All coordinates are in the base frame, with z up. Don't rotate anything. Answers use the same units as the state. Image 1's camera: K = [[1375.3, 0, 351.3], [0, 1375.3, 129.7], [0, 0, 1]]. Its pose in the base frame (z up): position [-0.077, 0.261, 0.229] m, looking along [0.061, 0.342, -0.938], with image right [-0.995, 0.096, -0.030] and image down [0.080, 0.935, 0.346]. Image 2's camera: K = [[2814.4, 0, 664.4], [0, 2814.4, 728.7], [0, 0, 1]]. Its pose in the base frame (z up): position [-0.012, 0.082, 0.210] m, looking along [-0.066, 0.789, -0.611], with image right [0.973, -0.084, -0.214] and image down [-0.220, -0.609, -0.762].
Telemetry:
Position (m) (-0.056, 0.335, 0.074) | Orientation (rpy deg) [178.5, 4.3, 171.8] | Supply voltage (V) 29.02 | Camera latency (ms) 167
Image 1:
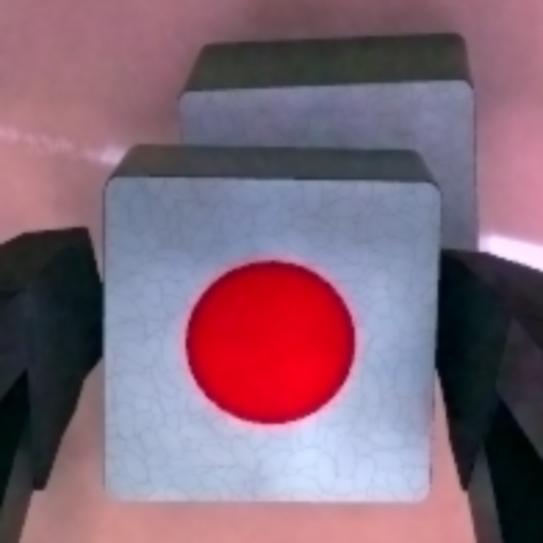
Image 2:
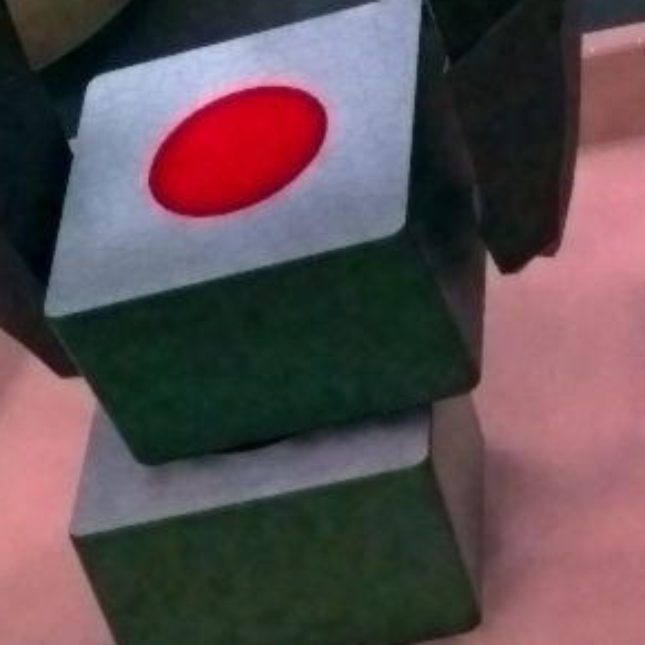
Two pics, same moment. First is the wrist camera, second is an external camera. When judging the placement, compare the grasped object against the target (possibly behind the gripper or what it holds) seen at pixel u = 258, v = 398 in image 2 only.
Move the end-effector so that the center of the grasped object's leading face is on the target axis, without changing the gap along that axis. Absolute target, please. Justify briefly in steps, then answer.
Now at (-0.056, 0.335, 0.074)
Move by (-0.008, -0.006, 0.000)
x: -0.056 - 0.008 = -0.064
y: 0.335 - 0.006 = 0.329
z: 0.074 + 0.000 = 0.074
So: (-0.064, 0.329, 0.074)

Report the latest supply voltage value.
29.02 V
